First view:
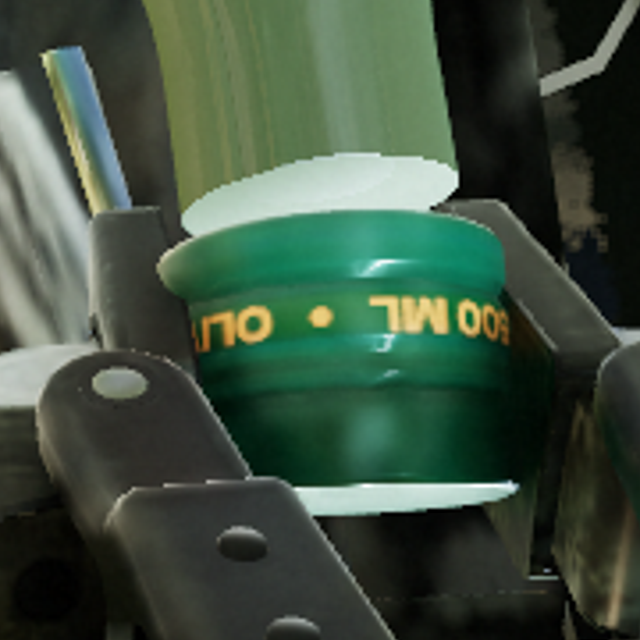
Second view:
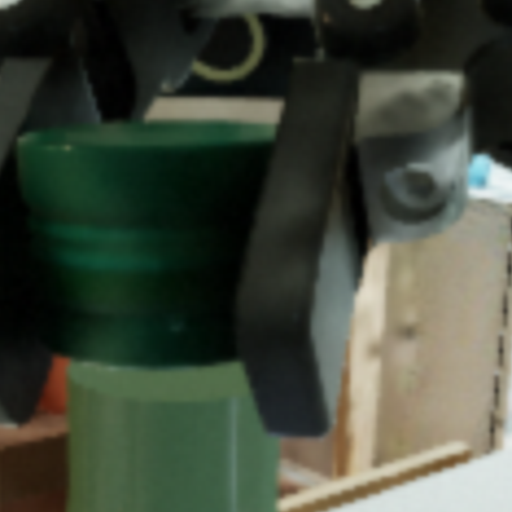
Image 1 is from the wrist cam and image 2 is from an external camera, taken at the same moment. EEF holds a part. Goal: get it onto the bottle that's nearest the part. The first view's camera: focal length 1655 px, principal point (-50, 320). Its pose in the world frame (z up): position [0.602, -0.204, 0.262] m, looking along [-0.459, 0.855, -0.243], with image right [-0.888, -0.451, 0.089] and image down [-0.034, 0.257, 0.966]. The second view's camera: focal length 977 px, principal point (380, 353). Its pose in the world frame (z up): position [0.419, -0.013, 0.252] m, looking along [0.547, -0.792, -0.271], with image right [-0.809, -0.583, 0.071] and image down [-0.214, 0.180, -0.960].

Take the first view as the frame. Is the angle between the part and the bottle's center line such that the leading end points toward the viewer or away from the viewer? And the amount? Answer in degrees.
Toward, 2°

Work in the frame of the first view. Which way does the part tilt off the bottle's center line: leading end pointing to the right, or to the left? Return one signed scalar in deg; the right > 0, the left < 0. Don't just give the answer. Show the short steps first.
Leading end at (324, 249)
20 mm back along its center line: (339, 466)
If it were straight, that would be at (356, 464)
The difference has a component of 16.9 px to the left
At about 11.48 px/mm, that's 16.9 / 11.48 = 1.5 mm
Its rear end leans asin(1.5 / 20) = 4° that way, so its leading end points to the right
Answer: 4
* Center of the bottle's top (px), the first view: (318, 203)
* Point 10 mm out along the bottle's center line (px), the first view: (333, 307)
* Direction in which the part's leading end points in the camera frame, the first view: [-0.02, -0.98, 0.20]
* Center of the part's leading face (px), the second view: (176, 331)
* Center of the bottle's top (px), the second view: (177, 367)
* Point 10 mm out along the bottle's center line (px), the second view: (178, 284)
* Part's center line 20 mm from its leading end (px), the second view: (165, 159)
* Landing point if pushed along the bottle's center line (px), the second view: (176, 367)
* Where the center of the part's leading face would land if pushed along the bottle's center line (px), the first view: (317, 204)
